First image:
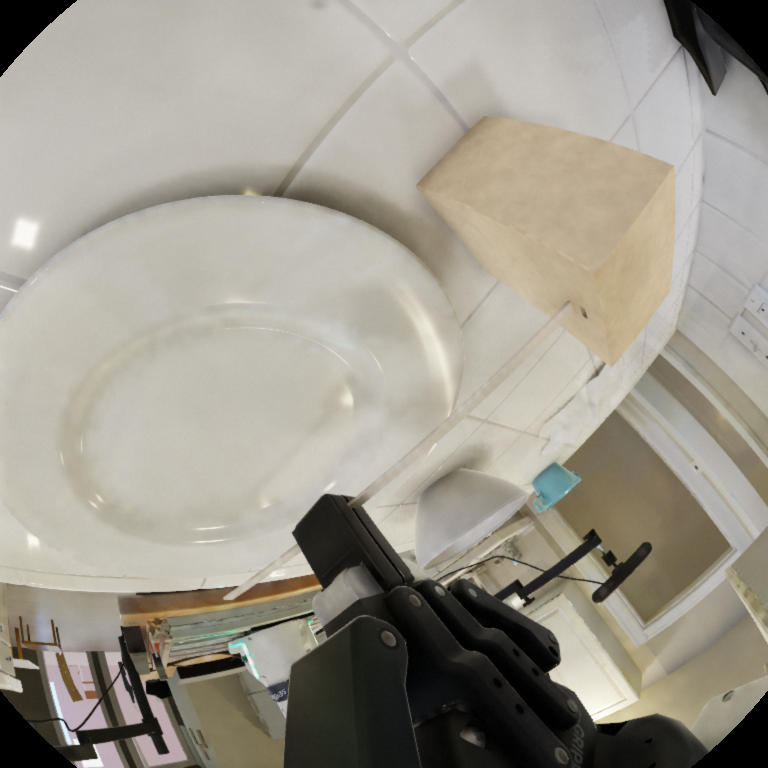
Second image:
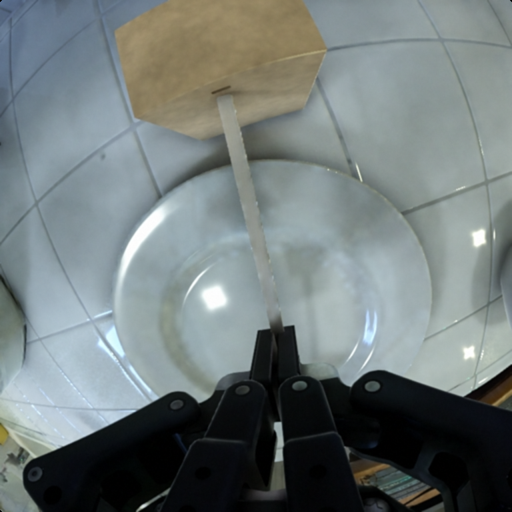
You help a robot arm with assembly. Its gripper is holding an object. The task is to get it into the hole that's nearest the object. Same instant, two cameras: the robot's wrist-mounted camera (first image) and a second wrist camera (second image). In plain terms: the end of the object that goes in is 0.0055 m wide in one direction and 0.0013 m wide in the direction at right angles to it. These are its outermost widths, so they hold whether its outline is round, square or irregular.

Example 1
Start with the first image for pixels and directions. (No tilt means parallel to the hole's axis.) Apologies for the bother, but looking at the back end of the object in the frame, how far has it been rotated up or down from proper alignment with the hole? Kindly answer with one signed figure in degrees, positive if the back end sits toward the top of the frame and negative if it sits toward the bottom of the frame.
+3°
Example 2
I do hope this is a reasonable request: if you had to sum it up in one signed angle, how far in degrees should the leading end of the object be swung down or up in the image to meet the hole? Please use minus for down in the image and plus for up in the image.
+3°
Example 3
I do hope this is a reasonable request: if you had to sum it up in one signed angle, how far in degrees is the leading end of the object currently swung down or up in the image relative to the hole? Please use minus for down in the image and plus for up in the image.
-3°
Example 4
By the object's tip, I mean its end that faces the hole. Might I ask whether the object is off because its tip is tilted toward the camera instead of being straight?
No
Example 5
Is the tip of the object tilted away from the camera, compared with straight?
Yes
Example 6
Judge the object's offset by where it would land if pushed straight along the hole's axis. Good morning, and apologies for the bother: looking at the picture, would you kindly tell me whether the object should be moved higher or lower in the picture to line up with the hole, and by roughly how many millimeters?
Lower, by 4.0 mm
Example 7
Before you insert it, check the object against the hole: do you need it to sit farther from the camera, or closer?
Closer
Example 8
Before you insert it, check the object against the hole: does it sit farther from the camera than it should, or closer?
Farther
